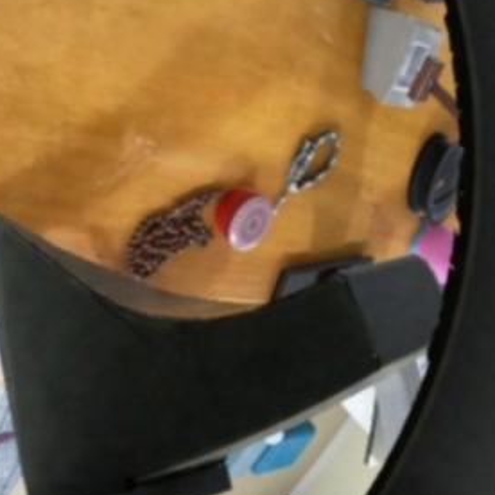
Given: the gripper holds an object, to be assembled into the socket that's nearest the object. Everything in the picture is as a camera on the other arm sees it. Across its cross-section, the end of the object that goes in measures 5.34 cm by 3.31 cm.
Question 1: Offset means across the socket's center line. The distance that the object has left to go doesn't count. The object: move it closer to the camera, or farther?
Farther
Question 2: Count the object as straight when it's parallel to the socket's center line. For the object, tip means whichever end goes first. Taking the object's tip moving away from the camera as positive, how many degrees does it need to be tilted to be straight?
4°
